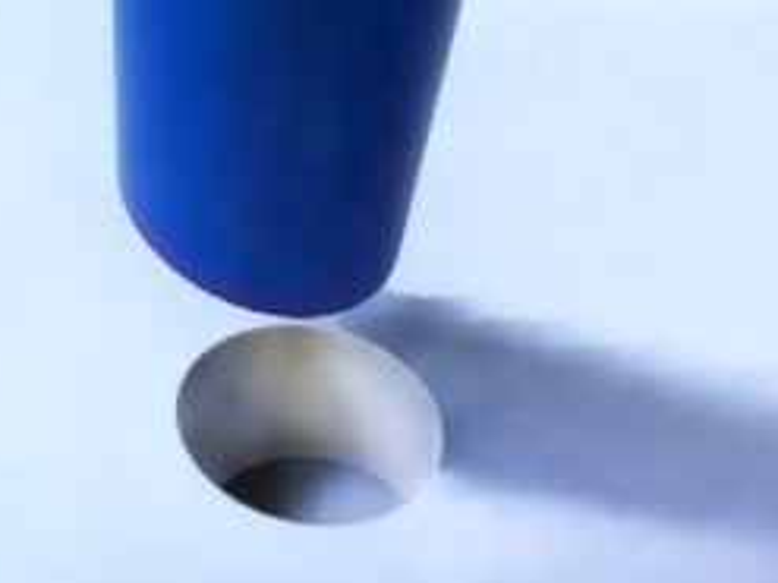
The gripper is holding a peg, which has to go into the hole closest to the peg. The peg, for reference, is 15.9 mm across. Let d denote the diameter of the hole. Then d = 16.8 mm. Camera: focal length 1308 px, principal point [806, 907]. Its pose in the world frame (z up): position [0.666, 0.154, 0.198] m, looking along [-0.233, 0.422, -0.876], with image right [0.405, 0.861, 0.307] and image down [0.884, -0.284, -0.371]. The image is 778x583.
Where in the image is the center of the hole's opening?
[313, 421]
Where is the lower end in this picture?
[264, 205]
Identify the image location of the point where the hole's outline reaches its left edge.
[176, 410]
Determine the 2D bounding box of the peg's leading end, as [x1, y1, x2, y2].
[116, 88, 399, 323]
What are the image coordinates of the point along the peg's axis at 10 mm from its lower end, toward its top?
[279, 75]
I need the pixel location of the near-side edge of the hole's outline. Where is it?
[319, 524]
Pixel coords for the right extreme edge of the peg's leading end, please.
[400, 233]
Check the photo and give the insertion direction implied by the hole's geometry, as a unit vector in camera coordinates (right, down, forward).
[-0.31, 0.37, 0.88]
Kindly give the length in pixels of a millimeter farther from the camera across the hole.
11.8
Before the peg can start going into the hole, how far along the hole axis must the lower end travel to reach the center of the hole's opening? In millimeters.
12.6 mm
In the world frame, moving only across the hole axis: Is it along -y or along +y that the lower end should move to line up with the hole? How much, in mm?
+y, 0.9 mm
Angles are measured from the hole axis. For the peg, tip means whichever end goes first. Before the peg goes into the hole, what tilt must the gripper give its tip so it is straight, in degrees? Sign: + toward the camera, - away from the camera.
+9°
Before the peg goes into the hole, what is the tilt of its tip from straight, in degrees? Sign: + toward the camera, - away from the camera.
-9°
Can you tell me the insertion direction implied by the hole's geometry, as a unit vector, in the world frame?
[0.00, 0.00, -1.00]
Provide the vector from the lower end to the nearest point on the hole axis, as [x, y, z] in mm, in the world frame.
[5.5, 0.9, 0.0]
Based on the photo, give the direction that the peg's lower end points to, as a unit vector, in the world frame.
[-0.17, -0.08, -0.98]
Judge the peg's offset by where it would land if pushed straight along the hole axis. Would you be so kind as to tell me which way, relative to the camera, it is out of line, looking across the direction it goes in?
Away from the camera
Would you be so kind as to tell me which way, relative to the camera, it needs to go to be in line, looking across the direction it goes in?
Toward the camera
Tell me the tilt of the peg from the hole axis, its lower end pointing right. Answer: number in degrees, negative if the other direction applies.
-7
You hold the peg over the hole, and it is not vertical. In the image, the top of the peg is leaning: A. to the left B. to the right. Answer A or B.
B
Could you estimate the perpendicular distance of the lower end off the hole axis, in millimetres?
5.6 mm
